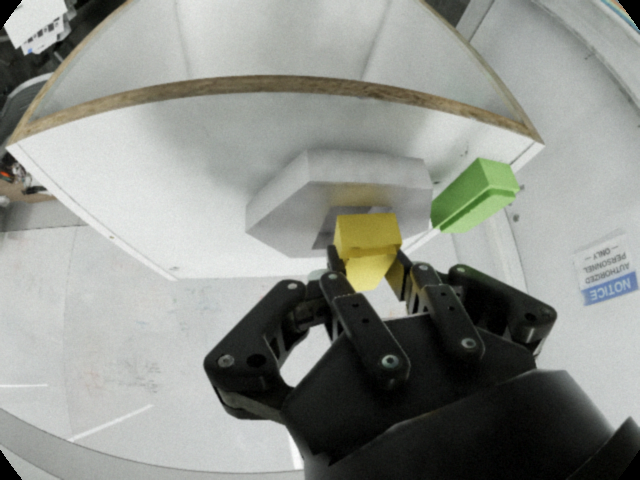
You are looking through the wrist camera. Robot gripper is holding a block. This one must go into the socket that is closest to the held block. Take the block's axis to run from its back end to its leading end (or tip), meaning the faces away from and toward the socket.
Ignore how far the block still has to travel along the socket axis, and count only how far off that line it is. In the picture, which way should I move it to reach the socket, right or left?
left
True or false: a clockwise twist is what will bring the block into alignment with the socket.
True
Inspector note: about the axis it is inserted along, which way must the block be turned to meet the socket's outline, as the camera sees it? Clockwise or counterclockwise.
clockwise
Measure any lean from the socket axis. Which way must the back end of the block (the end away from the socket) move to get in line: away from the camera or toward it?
Away from the camera
